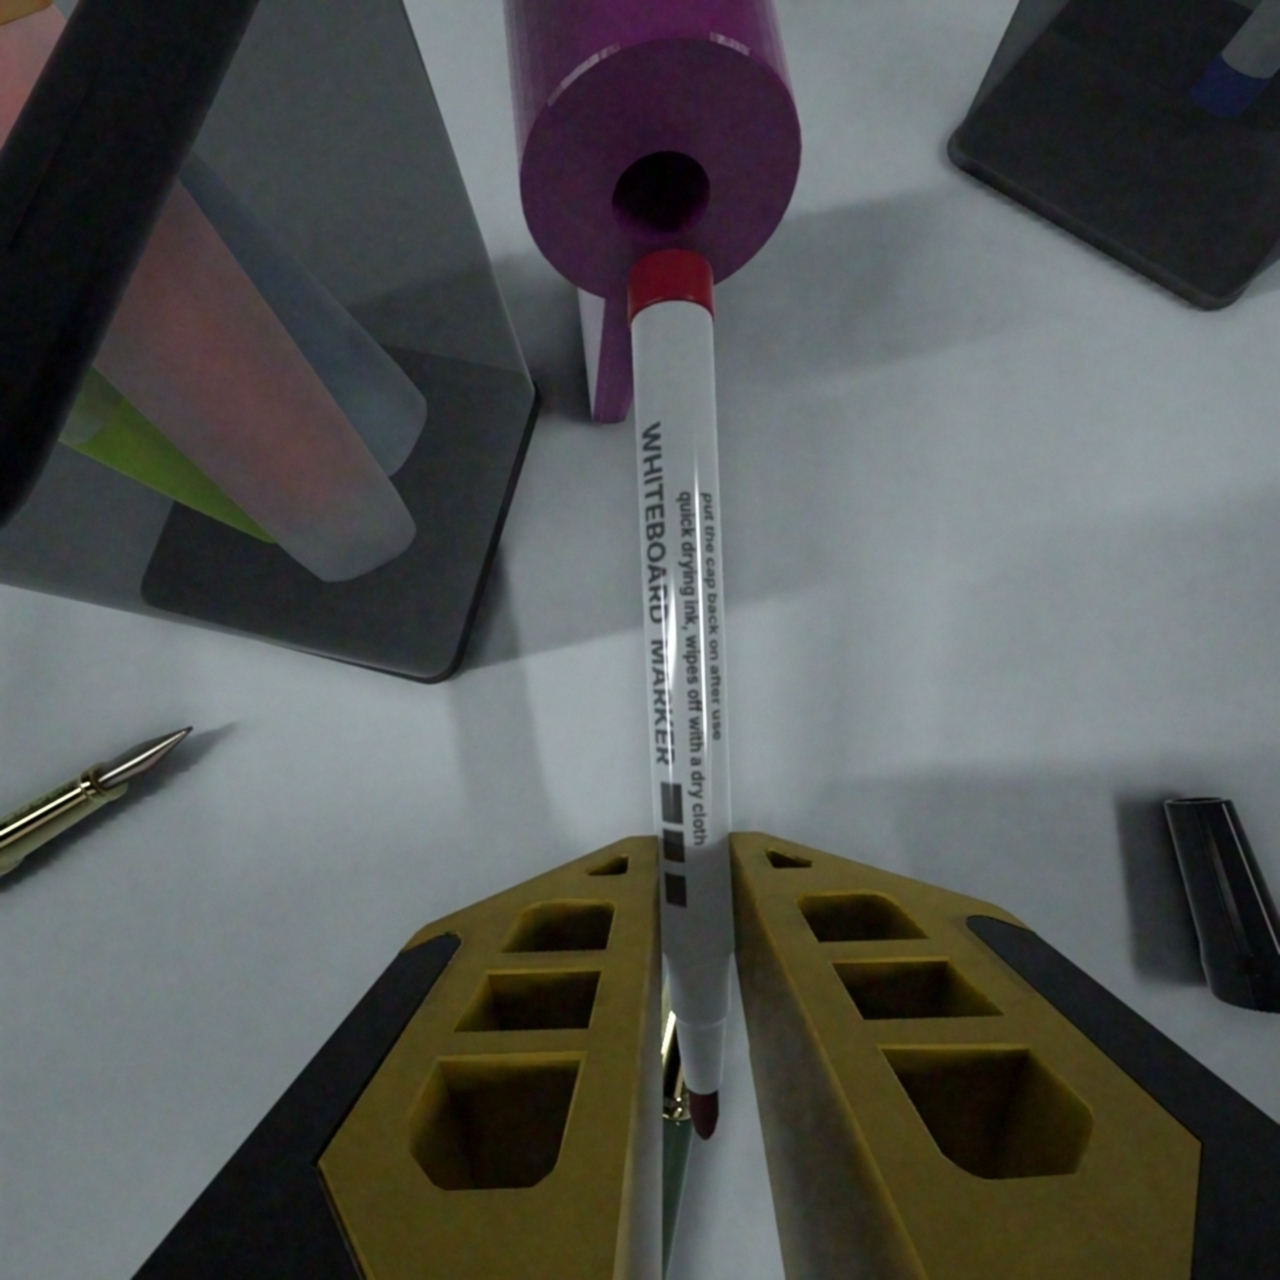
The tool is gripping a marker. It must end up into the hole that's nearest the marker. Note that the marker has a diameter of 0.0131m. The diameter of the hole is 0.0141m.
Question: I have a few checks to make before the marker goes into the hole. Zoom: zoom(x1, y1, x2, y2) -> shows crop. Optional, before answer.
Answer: zoom(320, 60, 950, 690)
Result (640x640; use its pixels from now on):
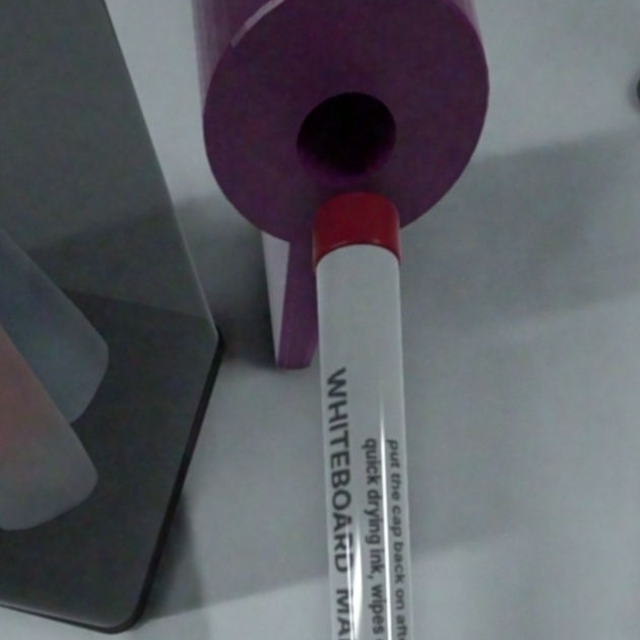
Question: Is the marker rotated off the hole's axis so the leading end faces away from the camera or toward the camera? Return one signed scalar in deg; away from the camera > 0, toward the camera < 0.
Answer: -9.2
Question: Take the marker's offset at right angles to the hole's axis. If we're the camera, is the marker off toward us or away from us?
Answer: away from us
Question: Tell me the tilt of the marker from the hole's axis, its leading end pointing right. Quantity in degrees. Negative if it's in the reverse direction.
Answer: 5.8
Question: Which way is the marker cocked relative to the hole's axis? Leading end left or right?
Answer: right
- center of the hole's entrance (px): (346, 143)
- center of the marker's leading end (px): (355, 219)
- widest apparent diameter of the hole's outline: 104 px
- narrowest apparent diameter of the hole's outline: 89 px
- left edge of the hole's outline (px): (297, 155)
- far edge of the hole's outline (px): (352, 185)
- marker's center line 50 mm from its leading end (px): (368, 551)
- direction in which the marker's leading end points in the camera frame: [-0.04, -1.00, 0.01]
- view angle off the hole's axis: 43.1°
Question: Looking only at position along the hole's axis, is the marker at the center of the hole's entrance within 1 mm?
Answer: no
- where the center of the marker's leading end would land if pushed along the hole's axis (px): (350, 186)
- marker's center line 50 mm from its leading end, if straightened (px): (401, 539)
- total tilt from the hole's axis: 10.8°
